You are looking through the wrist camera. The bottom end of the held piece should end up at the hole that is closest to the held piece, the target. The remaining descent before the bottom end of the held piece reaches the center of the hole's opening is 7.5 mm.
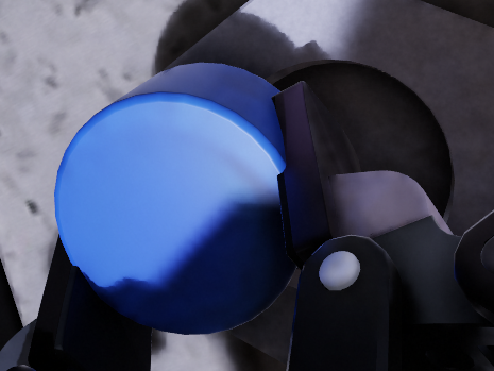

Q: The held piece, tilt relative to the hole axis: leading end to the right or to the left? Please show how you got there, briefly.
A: Leading end at (211, 166)
20 mm back along its center line: (183, 205)
If it were straight, that would be at (176, 177)
The difference has a component of 6.0 px to the right
At about 5.6 px/mm, that's 6.0 / 5.6 = 1.1 mm
Its tail end leans asin(1.1 / 20) = 3° that way, so its leading end points to the left
So: Left
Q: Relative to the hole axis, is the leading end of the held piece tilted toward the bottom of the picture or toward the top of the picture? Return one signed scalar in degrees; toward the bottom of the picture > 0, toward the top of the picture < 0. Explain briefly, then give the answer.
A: Leading end at (211, 166)
20 mm back along its center line: (183, 205)
If it were straight, that would be at (176, 177)
The difference has a component of 28.3 px toward the bottom of the picture
At about 5.96 px/mm, that's 28.3 / 5.96 = 4.7 mm
Its tail end leans asin(4.7 / 20) = 14° that way, so its leading end points toward the top of the picture
So: -14
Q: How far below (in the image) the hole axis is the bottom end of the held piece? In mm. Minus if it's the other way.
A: -2.2
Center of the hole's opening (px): (328, 177)
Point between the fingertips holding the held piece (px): (208, 169)
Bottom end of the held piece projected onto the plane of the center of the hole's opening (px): (222, 162)
